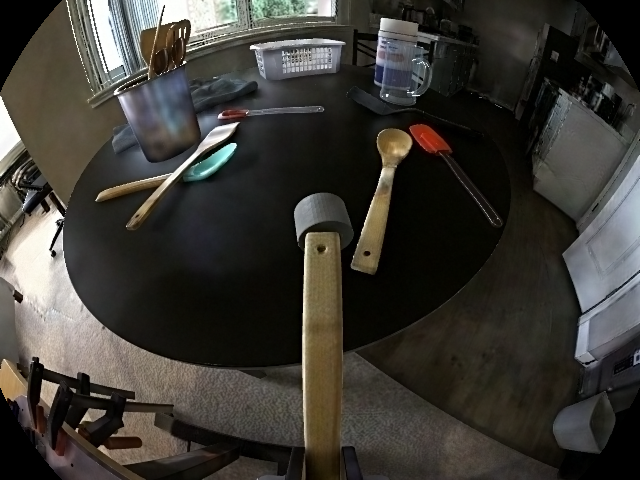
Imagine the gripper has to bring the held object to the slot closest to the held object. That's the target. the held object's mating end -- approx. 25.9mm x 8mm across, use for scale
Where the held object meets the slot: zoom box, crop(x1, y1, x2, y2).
crop(200, 120, 410, 330)
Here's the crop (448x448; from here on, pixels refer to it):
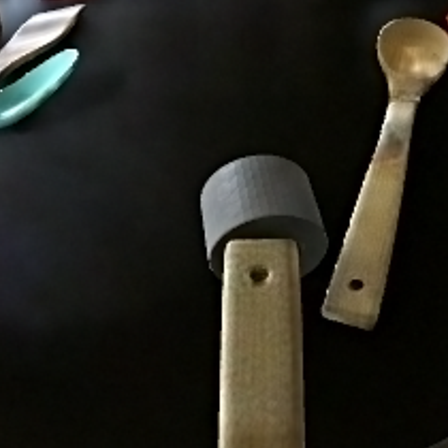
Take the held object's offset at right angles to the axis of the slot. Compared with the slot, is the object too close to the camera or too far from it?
Too close
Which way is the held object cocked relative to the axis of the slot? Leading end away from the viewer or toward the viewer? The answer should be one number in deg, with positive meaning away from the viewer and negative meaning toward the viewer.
2
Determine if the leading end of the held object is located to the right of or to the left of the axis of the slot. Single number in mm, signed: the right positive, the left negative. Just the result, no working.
-1.9
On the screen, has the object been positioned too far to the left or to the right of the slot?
It has been positioned too far to the left.
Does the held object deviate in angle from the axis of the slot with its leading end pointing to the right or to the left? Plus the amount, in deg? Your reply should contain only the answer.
10° right
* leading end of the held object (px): (261, 243)
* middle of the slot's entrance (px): (269, 255)
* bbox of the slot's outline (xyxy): [232, 241, 304, 269]
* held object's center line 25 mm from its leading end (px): (260, 303)
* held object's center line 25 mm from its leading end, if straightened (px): (273, 302)
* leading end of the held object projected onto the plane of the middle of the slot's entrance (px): (258, 229)
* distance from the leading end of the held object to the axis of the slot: 17.1 mm
